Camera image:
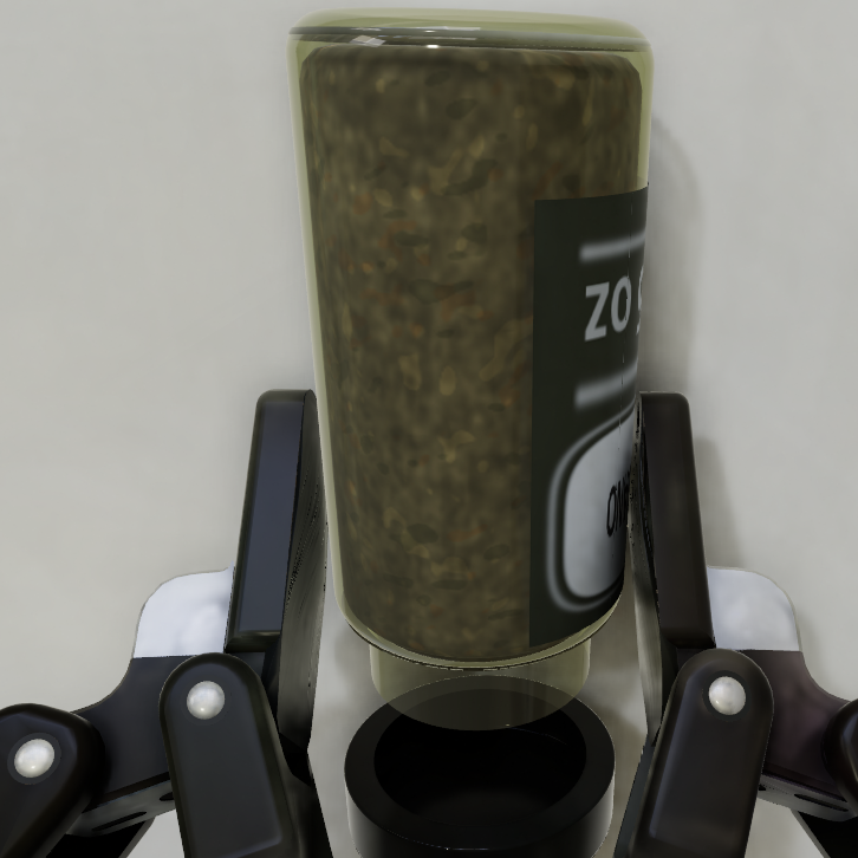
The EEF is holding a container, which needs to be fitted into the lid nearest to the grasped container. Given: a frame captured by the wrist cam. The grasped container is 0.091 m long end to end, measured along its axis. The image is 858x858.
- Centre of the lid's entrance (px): (481, 750)
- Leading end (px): (481, 661)
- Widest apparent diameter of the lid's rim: 213 px
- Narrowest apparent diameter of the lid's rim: 136 px
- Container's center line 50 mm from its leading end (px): (477, 357)
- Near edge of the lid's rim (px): (482, 827)
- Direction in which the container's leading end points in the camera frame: [-0.03, 0.90, 0.43]
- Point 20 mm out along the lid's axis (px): (479, 648)

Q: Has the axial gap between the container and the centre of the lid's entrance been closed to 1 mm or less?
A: No
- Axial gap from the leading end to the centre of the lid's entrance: 16.6 mm
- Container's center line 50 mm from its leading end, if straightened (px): (476, 355)
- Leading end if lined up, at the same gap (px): (479, 666)
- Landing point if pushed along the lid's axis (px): (482, 744)

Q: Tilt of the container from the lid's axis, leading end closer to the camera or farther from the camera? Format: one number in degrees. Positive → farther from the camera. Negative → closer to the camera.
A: 1

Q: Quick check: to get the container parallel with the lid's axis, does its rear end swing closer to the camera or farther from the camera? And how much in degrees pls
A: Farther, 1°

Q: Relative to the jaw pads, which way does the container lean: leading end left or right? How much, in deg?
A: 0°

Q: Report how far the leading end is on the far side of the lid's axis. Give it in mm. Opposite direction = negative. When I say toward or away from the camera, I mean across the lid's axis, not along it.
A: 1.5
